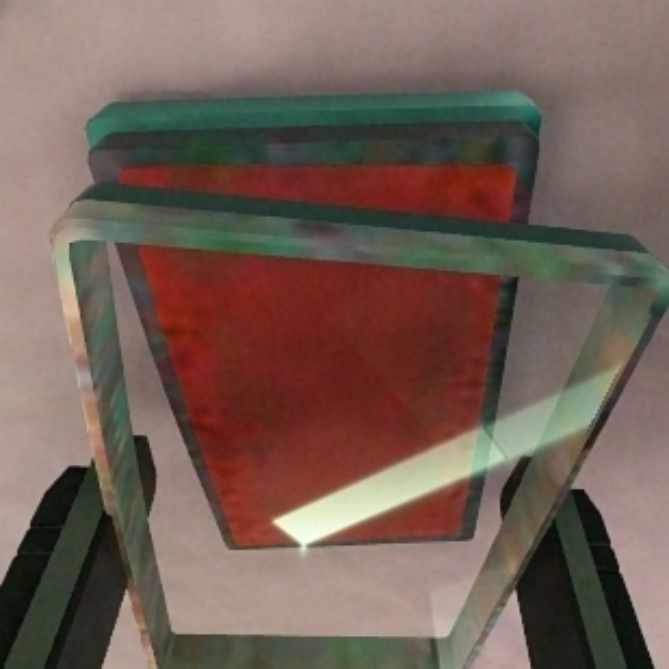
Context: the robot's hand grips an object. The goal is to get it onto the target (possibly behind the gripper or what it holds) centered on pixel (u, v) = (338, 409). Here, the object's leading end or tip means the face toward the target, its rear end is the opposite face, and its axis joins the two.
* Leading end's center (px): (335, 497)
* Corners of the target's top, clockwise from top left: (77, 145), (554, 138), (472, 544), (220, 556)
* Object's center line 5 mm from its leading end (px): (334, 522)
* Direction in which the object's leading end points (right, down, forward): [-0.06, -0.54, 0.84]
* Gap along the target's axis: 17.0 mm
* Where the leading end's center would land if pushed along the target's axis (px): (337, 426)
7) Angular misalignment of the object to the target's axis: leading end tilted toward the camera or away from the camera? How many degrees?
2 degrees away
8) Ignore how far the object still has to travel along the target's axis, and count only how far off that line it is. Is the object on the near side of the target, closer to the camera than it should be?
No
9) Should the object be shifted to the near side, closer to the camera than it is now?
Yes
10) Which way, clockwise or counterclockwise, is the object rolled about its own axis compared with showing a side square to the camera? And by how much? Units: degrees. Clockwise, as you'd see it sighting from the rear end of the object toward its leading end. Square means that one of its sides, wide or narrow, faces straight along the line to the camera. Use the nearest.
4 degrees clockwise
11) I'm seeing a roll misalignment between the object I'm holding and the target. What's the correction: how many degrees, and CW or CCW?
8° CCW
